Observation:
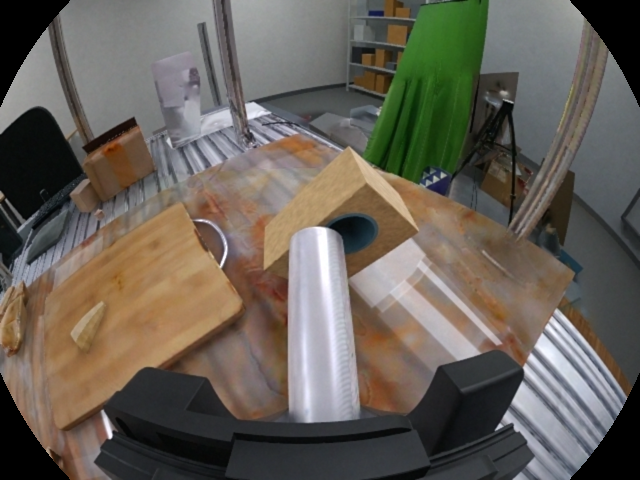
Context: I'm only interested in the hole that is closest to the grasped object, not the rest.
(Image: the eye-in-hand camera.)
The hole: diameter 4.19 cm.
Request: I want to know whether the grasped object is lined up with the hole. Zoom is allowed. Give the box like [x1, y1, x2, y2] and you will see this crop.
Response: [180, 150, 510, 480]
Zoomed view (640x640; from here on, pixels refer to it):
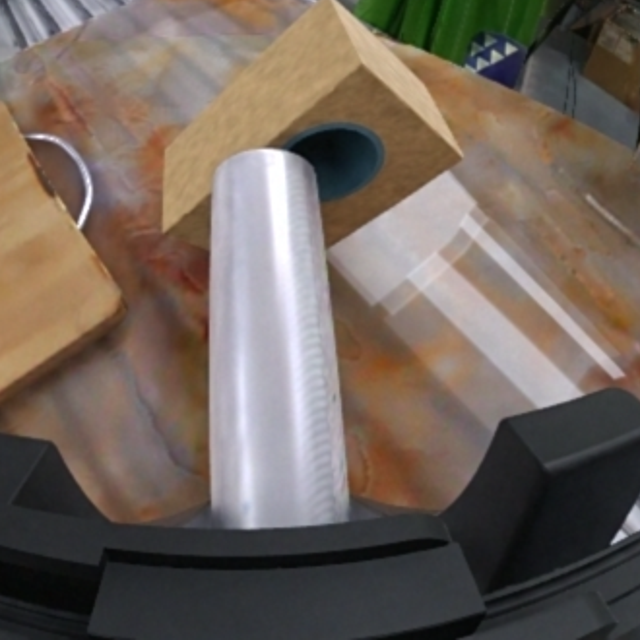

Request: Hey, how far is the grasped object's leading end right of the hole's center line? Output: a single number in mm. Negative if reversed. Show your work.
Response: Leading end at (264, 179), hole at (328, 166)
Gap along the axis ≈ 3.9 mm
Pushed straight in, it lands at (263, 172)
Its miss has a component of 65.7 px left
Scale that way ≈ 2.45 px/mm
Offset = 65.7 / 2.45 = 26.8 mm
Final answer: -26.8

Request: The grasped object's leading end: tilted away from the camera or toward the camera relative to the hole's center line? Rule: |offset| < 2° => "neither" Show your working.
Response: Leading end at (264, 179)
50 mm back along its center line: (269, 298)
If it were straight, that would be at (281, 291)
The difference has a component of 5.8 px away from the camera
At about 1.32 px/mm, that's 5.8 / 1.32 = 4.4 mm
Its rear end leans asin(4.4 / 50) = 5° that way, so its leading end points toward the camera
Final answer: Toward

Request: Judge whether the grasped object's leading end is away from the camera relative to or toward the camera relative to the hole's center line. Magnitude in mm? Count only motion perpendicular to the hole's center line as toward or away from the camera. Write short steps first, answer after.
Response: Leading end at (264, 179), hole at (328, 166)
Gap along the axis ≈ 3.9 mm
Pushed straight in, it lands at (263, 172)
Its miss has a component of 8.3 px toward the camera
Scale that way ≈ 1.61 px/mm
Offset = 8.3 / 1.61 = 5.2 mm
Final answer: Toward, 5.2 mm

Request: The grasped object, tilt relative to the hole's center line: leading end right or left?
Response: Right

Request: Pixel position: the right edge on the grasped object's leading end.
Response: (315, 172)

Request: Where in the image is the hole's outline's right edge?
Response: (377, 155)

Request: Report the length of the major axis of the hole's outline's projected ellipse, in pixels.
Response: 101 px

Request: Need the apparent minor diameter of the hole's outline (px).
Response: 66 px

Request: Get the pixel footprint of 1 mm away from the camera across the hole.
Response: 1.6

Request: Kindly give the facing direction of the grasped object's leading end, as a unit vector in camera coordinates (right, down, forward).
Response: [-0.05, -0.81, 0.58]

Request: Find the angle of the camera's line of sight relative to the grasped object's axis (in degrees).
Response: 55°

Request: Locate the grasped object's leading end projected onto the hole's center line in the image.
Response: (330, 173)

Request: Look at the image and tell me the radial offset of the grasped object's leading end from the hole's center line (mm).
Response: 27.3 mm
